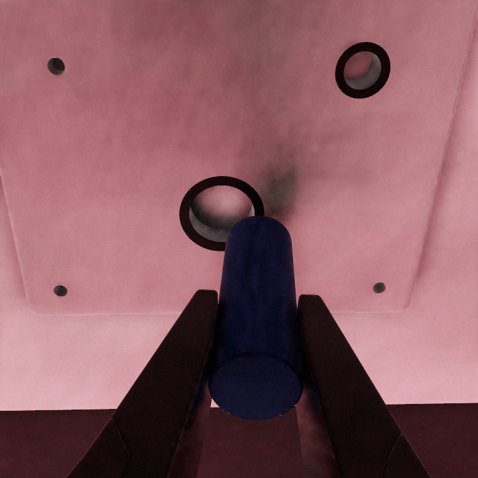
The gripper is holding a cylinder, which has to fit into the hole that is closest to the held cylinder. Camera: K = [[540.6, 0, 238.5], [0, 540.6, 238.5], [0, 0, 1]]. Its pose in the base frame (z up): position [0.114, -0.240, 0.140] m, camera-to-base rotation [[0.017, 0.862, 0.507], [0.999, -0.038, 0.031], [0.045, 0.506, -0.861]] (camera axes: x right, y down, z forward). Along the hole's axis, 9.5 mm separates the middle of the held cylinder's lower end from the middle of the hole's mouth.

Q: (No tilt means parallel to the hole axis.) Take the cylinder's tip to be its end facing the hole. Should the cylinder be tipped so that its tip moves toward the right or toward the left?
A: Its tip should move toward the left.
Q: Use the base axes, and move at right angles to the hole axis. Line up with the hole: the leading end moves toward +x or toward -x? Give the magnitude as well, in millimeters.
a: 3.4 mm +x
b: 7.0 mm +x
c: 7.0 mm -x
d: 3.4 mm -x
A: d
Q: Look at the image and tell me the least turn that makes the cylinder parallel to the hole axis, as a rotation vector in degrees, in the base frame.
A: [-5, 0, 0]
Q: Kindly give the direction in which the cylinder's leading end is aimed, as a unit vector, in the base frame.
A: [0.00, 0.09, -1.00]
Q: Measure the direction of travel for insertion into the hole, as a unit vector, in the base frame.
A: [0.00, 0.00, -1.00]
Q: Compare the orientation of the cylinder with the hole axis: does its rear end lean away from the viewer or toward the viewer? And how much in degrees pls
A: toward, 1 degree
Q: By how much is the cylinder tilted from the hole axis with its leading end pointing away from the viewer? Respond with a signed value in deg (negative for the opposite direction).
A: 1
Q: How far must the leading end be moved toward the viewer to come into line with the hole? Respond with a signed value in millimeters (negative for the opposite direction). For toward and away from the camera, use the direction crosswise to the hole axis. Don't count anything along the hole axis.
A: 4.0
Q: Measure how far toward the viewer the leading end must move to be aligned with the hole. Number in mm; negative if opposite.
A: 4.0
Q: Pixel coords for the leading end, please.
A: (258, 243)
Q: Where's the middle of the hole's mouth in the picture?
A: (222, 215)
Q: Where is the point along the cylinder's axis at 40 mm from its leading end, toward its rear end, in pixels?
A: (256, 353)
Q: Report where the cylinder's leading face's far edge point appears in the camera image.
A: (260, 271)
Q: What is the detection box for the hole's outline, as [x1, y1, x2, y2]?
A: [189, 185, 254, 243]
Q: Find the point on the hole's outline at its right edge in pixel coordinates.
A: (254, 212)
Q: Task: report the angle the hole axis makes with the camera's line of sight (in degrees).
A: 28 degrees
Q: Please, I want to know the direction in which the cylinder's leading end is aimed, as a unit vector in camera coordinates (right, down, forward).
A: [0.04, -0.50, 0.86]
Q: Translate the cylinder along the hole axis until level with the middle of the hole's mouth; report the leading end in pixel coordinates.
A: (256, 225)
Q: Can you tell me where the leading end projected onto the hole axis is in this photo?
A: (222, 233)
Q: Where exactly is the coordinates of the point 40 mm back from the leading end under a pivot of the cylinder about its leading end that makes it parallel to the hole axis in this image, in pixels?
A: (275, 353)
